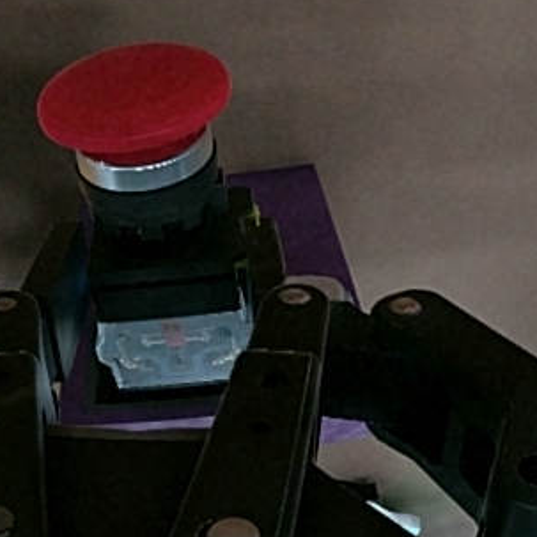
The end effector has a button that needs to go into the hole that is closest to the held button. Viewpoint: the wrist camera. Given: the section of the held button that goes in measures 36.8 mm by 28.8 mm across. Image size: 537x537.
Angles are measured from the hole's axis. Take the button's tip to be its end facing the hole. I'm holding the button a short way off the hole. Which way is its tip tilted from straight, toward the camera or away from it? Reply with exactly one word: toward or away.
toward
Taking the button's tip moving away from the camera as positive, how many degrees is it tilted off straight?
-5°
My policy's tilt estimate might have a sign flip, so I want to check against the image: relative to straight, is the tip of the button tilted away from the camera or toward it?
The tip is tilted toward the camera.
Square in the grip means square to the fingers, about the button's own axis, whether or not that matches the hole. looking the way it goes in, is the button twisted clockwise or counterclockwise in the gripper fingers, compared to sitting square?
counterclockwise
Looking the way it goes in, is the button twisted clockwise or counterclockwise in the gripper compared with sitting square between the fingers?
It's twisted counterclockwise in the gripper.
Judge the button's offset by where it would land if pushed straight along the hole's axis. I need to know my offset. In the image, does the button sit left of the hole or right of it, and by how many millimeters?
Right of it, 4.4 mm
